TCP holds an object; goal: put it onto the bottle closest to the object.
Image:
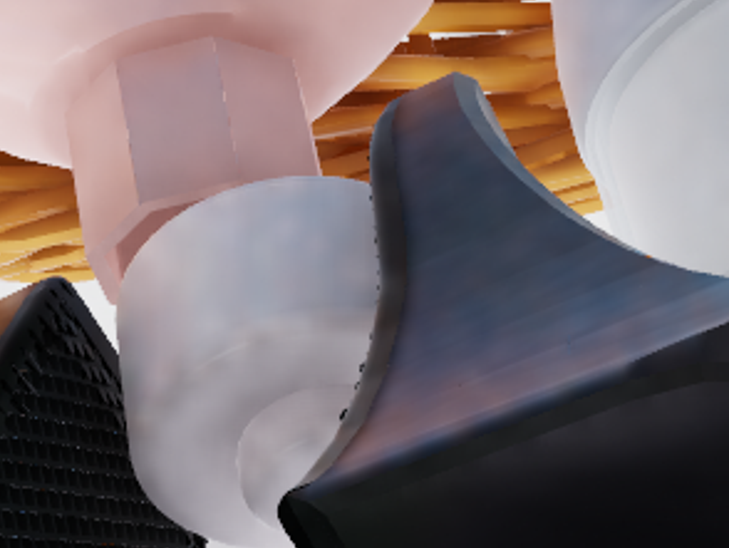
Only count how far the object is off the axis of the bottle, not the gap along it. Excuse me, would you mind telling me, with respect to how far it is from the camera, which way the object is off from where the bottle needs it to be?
Too near the camera
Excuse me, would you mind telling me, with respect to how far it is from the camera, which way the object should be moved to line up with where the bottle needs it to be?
Farther from the camera
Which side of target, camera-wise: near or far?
Near.
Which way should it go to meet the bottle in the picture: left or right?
Left
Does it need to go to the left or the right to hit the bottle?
left
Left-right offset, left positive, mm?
-5 mm
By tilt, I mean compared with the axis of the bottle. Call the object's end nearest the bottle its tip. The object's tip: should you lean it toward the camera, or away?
toward
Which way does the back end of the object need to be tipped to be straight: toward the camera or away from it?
The back end needs to be tipped away from the camera.
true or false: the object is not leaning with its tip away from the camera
false
